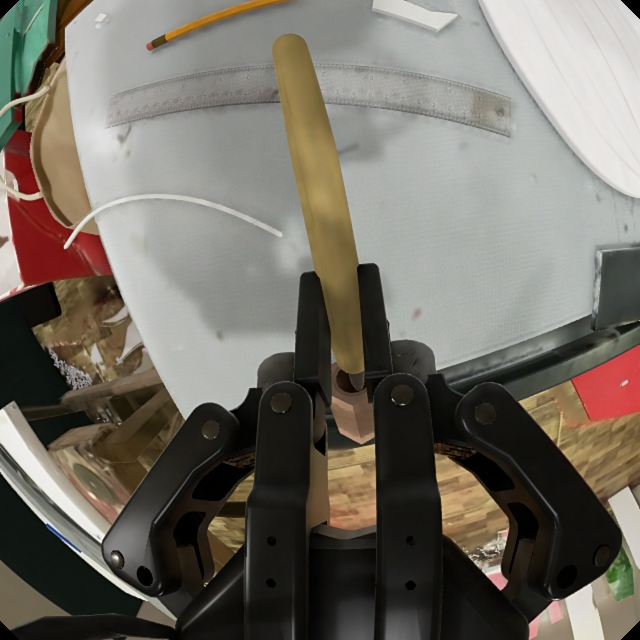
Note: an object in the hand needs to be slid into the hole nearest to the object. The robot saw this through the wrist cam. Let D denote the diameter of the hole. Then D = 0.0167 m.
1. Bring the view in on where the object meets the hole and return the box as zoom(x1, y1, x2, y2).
zoom(260, 320, 420, 480)
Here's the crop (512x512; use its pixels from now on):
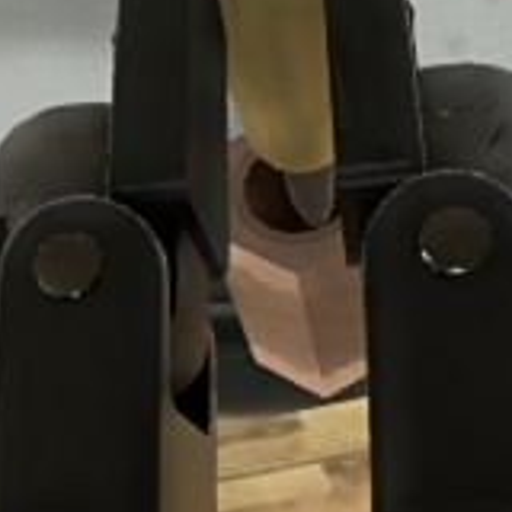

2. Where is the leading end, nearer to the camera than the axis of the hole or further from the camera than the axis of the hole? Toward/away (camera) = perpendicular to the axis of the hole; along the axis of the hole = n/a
nearer

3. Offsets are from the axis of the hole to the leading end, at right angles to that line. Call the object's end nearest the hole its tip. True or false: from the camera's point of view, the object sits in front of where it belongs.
True

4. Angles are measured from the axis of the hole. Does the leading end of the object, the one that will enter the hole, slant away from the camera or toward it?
toward

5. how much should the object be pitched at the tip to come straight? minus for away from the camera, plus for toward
-5°
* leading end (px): x=316, y=216
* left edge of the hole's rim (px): x=243, y=195
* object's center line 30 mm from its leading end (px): x=291, y=73
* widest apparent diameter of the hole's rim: 111 px
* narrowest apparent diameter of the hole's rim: 92 px
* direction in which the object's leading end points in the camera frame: [0.19, 0.73, 0.65]
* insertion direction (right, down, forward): [0.20, 0.68, 0.71]
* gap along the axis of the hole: 3.6 mm
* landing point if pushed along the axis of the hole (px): x=318, y=228
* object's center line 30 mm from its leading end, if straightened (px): x=292, y=88
